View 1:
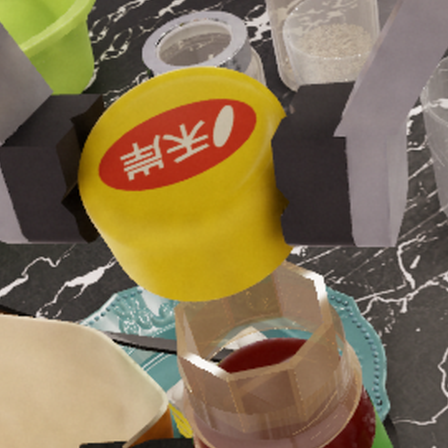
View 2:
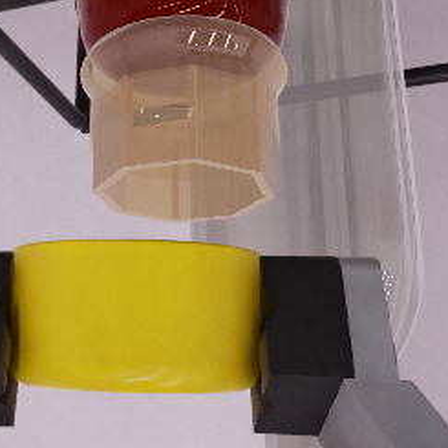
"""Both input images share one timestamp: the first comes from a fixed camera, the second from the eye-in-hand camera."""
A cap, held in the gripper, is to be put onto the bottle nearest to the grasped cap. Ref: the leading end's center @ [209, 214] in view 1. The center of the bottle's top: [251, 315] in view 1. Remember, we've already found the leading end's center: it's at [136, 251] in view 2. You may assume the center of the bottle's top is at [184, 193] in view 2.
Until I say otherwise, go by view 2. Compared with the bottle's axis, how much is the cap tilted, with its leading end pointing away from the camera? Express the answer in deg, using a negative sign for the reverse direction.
-12
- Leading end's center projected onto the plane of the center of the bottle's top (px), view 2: [137, 166]
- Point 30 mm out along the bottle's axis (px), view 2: [185, 410]
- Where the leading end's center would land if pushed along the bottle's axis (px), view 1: [224, 267]
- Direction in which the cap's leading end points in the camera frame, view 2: [0.02, -0.98, 0.18]
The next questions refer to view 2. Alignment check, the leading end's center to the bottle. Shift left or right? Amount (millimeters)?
6 mm right
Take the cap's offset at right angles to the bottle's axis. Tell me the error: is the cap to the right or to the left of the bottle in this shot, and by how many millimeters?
To the left, 6 millimeters
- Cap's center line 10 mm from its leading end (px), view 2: [135, 331]
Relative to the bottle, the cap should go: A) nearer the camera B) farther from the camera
B
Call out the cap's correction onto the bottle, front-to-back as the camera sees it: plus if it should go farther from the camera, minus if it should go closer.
+10 mm
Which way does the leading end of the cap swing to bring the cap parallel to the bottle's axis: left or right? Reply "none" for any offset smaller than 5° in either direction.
none
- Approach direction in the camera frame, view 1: [0.23, 0.61, 0.76]
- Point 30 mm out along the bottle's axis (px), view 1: [209, 165]
